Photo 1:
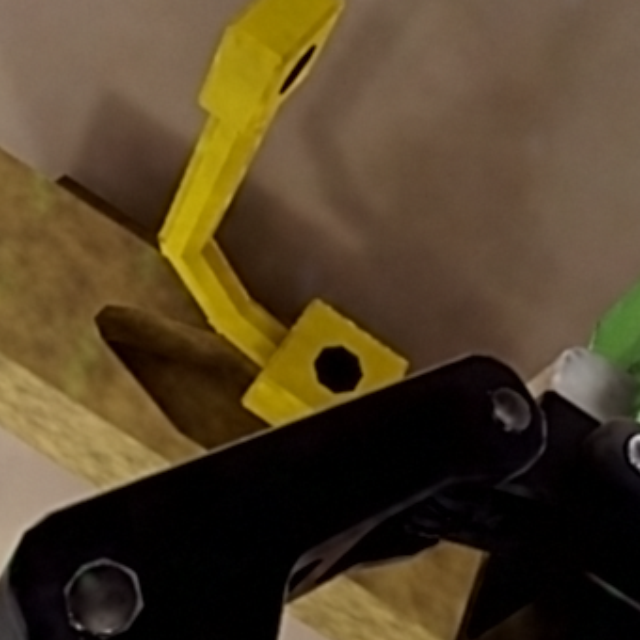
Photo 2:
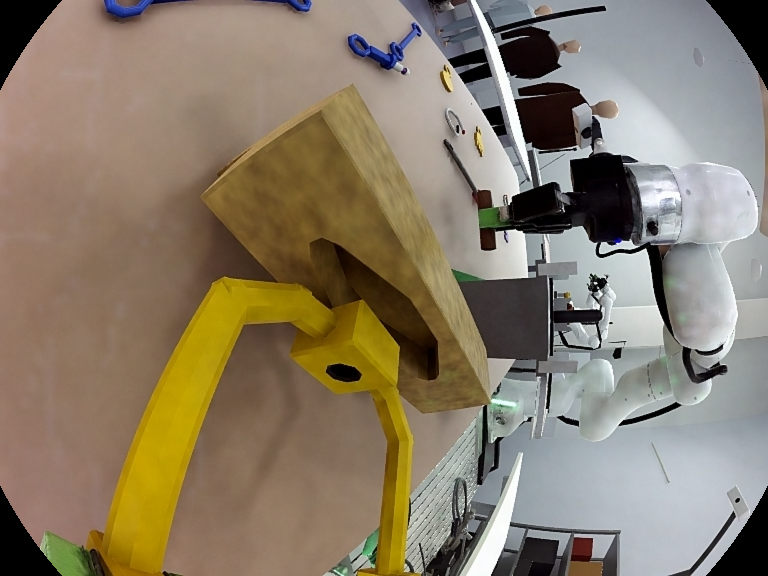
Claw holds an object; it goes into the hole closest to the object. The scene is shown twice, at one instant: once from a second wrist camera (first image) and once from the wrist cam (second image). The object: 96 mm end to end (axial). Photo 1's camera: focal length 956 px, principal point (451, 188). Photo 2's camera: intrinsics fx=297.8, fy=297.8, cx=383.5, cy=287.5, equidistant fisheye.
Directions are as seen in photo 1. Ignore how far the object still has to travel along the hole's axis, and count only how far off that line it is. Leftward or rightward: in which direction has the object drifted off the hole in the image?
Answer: Rightward
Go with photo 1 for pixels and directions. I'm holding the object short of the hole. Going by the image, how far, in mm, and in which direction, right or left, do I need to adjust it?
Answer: 11 mm, left
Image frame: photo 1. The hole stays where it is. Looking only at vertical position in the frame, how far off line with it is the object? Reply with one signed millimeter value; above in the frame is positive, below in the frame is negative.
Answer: +6 mm
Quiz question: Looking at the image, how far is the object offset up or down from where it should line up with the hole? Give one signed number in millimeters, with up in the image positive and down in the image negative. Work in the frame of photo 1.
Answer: +6 mm
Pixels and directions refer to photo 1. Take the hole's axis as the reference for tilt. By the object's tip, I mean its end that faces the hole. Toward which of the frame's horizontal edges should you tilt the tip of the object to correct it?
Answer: Toward the bottom edge
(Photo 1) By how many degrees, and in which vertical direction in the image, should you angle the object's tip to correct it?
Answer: 3° down
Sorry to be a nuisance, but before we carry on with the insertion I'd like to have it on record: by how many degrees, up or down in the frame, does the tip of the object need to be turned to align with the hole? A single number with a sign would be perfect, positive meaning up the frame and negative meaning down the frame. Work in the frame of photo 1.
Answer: -3°
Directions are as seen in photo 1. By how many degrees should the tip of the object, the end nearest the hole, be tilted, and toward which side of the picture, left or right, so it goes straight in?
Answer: 2° to the right
